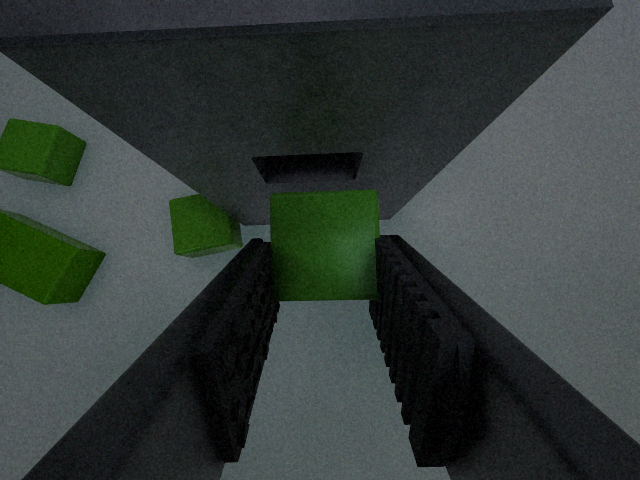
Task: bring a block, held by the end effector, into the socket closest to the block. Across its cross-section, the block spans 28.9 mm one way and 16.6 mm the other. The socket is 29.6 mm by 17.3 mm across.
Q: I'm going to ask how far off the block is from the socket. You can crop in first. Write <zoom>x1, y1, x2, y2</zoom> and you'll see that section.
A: <zoom>210, 90, 490, 370</zoom>
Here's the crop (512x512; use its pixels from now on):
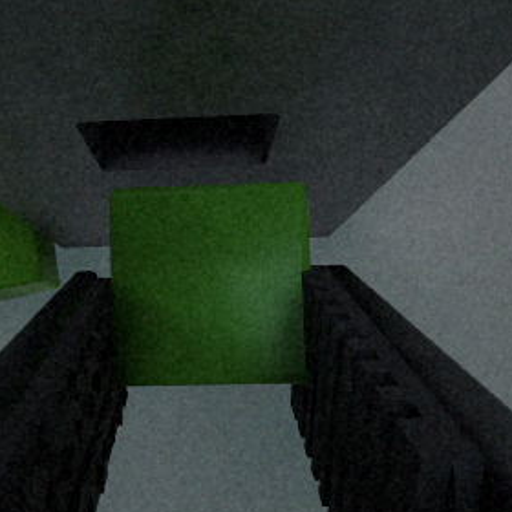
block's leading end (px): (208, 196)
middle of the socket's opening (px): (181, 145)
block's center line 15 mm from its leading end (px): (211, 289)
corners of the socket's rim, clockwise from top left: (73, 122), (281, 113), (265, 164), (102, 171)
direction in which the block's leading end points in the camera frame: [-0.02, -1.00, 0.07]
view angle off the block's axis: 76°
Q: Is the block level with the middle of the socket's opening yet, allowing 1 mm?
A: no
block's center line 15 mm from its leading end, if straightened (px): (212, 288)
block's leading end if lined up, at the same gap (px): (182, 193)
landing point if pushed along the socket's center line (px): (206, 149)
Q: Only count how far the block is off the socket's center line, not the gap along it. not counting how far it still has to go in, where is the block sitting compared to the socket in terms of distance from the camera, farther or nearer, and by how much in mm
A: farther, 2 mm
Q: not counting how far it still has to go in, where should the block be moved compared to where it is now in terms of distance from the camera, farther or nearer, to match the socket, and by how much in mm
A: nearer, 2 mm
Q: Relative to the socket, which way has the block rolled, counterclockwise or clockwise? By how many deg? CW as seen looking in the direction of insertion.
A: 2° counterclockwise
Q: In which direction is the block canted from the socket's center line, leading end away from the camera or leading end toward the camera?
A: toward
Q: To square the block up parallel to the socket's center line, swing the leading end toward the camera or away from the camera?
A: away
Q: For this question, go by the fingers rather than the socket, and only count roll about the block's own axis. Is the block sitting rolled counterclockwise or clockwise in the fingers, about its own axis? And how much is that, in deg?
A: 2° counterclockwise
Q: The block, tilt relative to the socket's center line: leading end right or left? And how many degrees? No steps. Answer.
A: 1° right
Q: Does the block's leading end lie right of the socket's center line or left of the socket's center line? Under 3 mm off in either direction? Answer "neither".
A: right
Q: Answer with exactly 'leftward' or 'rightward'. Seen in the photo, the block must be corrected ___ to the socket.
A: leftward
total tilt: 6°
